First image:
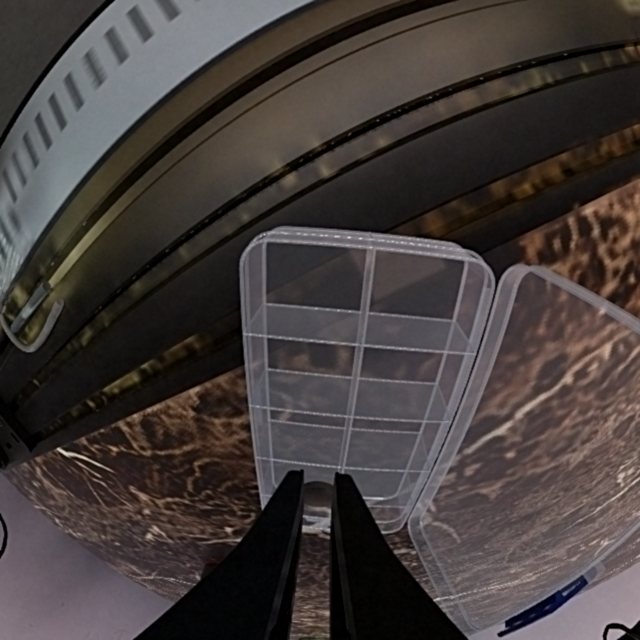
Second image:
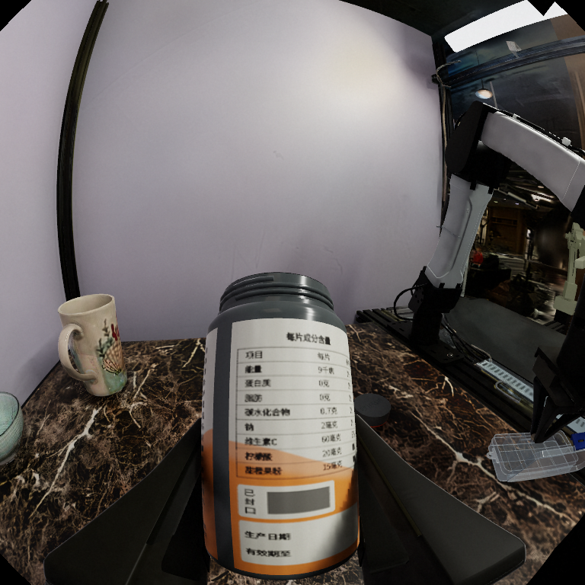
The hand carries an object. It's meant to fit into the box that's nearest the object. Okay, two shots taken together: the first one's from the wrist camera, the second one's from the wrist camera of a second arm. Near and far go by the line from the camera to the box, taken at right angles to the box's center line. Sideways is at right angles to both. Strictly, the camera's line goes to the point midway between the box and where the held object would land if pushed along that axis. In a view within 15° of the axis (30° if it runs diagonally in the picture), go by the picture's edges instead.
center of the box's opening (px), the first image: [299, 439]
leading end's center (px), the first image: [318, 488]
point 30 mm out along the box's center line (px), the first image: [283, 520]
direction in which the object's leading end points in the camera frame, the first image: [0.07, -0.44, 0.89]
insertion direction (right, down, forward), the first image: [0.09, -0.43, 0.90]
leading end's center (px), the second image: [534, 438]
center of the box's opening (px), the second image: [534, 440]
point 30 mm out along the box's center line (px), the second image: [545, 422]
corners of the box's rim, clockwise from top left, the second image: [523, 433], [537, 432], [545, 447], [531, 449]
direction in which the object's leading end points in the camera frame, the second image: [-0.01, 0.95, 0.30]
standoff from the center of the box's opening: 10.9 mm
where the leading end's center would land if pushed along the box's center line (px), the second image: [530, 445]
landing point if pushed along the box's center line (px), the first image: [321, 463]
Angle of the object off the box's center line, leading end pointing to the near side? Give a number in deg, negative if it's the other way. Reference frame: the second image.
-1
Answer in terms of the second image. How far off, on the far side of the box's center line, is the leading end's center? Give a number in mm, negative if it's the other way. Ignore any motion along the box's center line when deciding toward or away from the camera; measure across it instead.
-13.2
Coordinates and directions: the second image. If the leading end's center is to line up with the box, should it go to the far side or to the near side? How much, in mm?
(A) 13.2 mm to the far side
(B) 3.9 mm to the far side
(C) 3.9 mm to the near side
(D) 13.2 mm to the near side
A
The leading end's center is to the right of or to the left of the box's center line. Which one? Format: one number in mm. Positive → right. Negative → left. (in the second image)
-1.7
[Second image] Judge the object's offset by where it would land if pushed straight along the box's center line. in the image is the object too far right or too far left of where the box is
too far left
